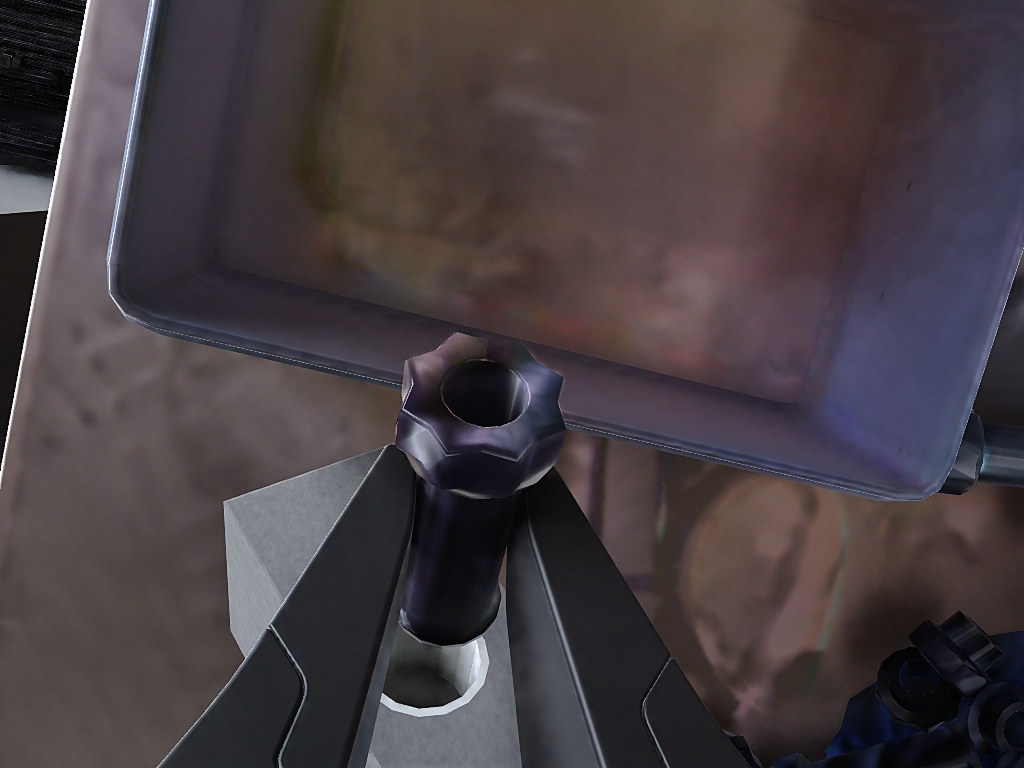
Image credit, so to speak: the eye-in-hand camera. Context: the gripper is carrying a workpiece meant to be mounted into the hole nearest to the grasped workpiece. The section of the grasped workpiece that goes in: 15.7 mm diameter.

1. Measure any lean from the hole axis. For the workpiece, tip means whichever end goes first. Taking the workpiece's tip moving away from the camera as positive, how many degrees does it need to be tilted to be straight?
-7.2°

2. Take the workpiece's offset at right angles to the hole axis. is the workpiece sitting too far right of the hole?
yes

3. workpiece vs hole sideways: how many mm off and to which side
1.8 mm, right

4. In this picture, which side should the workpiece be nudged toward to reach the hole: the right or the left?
It should be nudged toward the left.

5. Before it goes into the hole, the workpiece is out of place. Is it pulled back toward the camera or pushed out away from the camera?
Pulled back

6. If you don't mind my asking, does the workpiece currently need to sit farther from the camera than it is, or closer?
farther

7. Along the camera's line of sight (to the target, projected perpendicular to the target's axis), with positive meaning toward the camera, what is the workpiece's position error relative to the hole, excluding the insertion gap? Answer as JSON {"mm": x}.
{"mm": 2.4}
